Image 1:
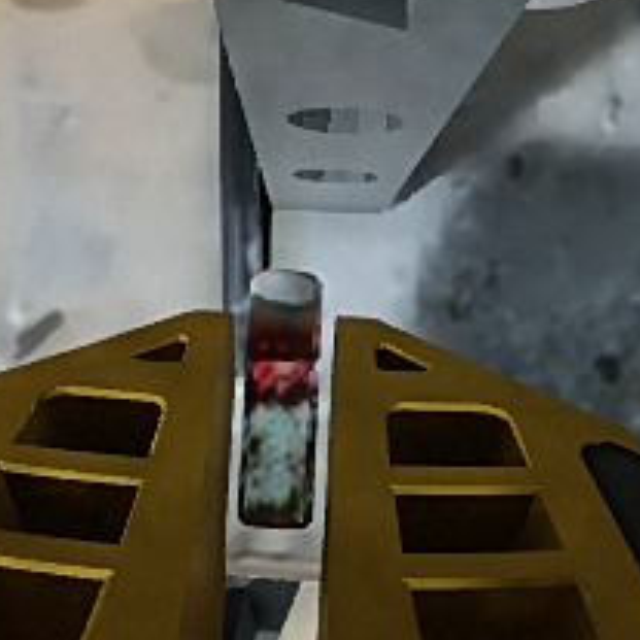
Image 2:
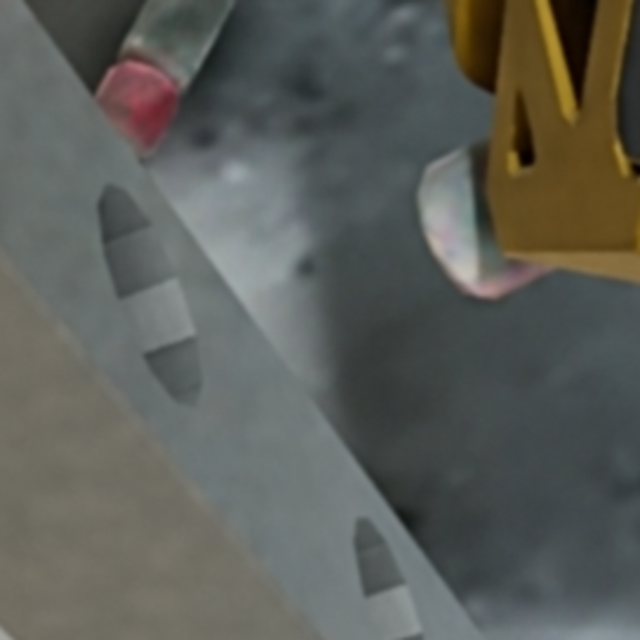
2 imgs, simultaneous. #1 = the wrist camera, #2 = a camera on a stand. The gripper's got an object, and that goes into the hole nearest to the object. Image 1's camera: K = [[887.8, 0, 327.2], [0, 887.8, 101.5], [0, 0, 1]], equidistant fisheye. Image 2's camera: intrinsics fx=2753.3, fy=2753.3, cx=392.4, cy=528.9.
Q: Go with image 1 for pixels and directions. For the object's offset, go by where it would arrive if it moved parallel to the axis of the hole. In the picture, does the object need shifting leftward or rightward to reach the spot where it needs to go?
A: It needs shifting rightward.

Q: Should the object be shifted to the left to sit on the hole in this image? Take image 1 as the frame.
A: No

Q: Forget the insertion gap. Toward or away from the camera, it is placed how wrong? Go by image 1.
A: Too much toward the camera

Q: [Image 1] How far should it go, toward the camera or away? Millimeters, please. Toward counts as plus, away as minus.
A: -2.3 mm

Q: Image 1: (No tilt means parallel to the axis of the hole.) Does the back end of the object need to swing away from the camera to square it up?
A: Yes

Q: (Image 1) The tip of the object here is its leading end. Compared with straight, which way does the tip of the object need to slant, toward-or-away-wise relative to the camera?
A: Toward the camera

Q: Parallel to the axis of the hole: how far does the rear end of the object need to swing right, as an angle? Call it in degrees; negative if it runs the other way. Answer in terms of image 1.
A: 0
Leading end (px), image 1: [287, 276]
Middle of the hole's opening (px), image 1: [345, 122]
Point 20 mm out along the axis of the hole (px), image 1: [338, 289]
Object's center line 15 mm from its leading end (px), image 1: [280, 407]
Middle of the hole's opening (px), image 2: [151, 295]
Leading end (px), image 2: [446, 240]
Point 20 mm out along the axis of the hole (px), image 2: [461, 178]
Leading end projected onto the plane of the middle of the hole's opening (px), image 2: [145, 352]
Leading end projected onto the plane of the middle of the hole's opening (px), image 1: [296, 115]
